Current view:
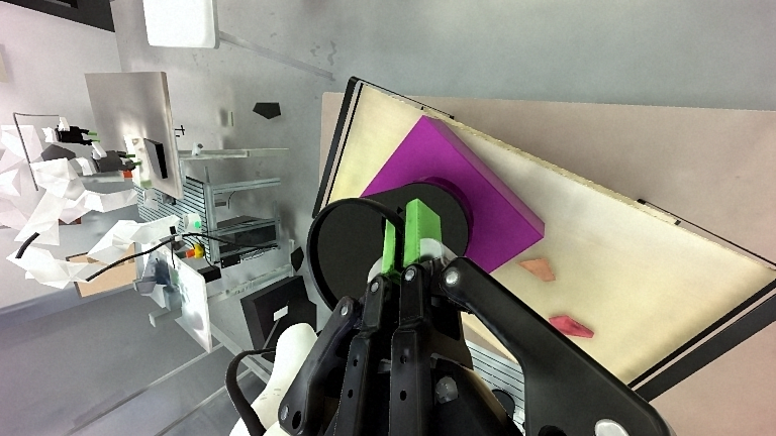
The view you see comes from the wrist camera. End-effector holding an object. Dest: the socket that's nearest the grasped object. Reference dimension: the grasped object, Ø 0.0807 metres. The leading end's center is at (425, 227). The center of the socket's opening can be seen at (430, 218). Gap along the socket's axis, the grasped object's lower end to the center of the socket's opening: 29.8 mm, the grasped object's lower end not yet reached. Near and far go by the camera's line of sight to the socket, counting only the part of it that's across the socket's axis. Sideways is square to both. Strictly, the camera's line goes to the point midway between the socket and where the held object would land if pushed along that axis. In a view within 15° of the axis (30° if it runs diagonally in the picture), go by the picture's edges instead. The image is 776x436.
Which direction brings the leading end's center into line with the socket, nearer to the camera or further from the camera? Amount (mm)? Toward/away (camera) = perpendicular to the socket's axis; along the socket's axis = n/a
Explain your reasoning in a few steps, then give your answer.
Leading end at (425, 227), socket at (430, 218)
Gap along the axis ≈ 29.8 mm
Pushed straight in, it lands at (437, 220)
Its miss has a component of 5.2 px nearer to the camera
Scale that way ≈ 0.94 px/mm
Offset = 5.2 / 0.94 = 5.5 mm
Final answer: Further, 5.5 mm

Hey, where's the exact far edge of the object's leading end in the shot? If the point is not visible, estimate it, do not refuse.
(392, 245)

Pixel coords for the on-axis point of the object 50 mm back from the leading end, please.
(397, 244)

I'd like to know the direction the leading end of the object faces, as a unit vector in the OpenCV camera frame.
[0.51, -0.21, 0.83]

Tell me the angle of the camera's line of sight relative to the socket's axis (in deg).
25°

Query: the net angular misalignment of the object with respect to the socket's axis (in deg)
1°
